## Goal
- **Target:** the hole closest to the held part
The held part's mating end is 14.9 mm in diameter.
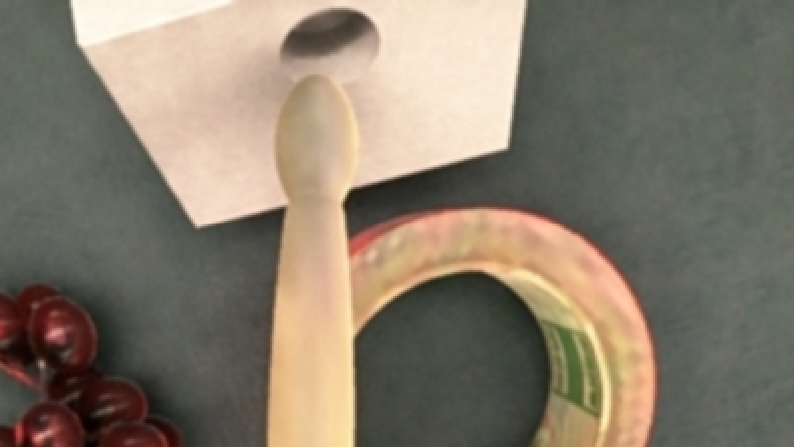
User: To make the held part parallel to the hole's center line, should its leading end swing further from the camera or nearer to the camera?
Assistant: further

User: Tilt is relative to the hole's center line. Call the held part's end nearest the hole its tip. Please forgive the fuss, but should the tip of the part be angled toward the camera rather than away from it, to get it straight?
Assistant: No

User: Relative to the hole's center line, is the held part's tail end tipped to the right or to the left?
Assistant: left

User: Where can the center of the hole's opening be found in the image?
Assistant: [329, 51]

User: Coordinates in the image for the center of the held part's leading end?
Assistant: [317, 76]

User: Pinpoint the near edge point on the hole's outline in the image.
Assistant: [322, 9]

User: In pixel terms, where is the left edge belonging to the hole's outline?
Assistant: [280, 64]

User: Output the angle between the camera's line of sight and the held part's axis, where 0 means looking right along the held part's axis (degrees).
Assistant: 66

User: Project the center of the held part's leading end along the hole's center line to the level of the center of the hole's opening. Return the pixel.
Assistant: [313, 52]
